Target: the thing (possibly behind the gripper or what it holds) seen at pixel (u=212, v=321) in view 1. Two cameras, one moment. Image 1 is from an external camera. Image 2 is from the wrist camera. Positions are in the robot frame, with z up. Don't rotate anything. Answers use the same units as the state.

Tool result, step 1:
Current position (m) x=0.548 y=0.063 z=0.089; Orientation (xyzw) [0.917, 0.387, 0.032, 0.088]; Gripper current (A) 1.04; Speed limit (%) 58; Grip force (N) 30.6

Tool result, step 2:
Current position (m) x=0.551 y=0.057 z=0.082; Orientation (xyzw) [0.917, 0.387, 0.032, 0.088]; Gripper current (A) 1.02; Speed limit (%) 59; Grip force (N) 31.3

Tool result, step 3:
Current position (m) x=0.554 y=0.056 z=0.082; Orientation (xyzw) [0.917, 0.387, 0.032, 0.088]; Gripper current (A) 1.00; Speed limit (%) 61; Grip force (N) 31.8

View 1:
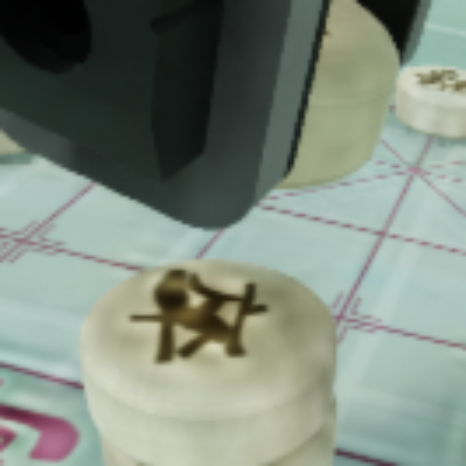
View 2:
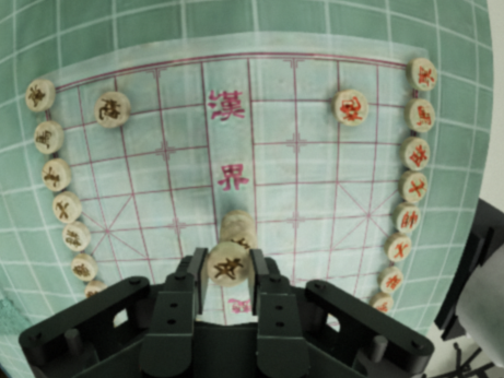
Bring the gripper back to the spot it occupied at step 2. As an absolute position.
x=0.551 y=0.057 z=0.082
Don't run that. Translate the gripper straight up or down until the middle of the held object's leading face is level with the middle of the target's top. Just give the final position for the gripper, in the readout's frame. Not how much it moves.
x=0.554 y=0.056 z=0.062
